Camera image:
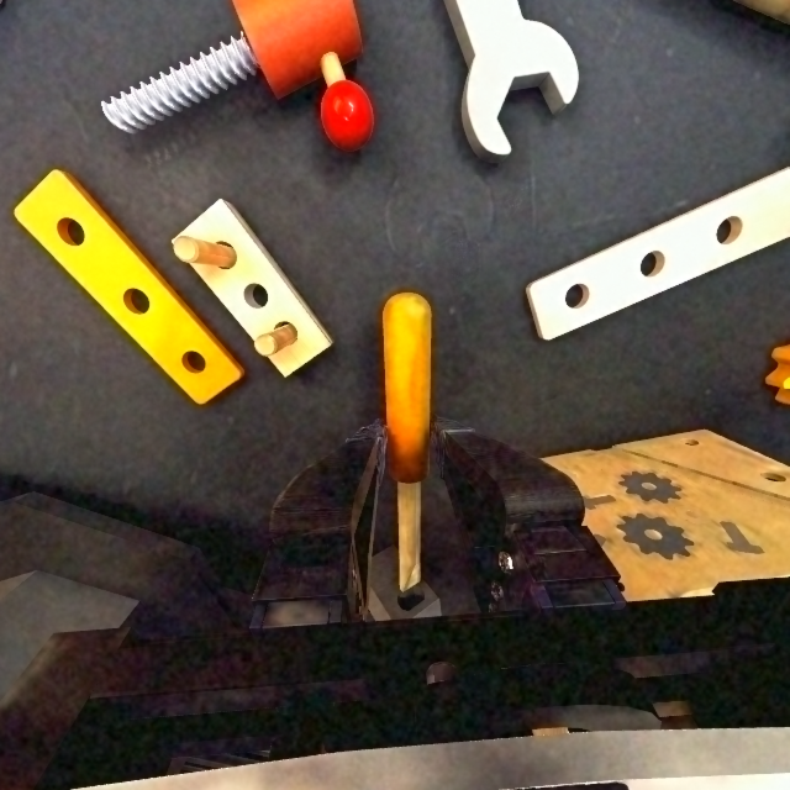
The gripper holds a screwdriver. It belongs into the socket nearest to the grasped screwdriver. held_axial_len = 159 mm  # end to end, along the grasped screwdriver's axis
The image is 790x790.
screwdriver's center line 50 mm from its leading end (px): [409, 514]
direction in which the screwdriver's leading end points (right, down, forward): [0.02, 0.94, 0.35]
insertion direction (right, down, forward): [0.13, 0.93, 0.33]
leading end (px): [410, 585]

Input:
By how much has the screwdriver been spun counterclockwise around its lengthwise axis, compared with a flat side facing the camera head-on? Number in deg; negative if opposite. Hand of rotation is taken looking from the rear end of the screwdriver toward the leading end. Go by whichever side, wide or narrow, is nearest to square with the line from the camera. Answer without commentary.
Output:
35

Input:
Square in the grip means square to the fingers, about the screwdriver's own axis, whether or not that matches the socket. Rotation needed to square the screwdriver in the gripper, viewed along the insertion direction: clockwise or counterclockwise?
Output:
Clockwise

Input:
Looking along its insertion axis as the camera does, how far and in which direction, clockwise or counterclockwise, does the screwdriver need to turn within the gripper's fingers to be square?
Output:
It needs to turn 31° clockwise in the fingers.
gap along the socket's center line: 1 mm
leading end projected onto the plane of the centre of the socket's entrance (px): [410, 586]
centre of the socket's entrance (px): [410, 597]
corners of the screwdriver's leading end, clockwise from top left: [399, 588], [416, 577], [420, 581], [402, 593]

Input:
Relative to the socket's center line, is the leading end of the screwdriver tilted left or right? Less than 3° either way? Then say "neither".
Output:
left

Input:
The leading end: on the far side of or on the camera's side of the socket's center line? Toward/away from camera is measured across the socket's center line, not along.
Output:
far side

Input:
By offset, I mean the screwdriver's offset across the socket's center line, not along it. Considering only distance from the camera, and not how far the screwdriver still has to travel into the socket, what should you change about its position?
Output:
Move it closer to the camera
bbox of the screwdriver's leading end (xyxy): [399, 577, 420, 593]

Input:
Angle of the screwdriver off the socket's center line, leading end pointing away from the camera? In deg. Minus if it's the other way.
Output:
1

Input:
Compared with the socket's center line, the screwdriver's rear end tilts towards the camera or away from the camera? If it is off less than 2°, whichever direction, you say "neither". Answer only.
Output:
neither
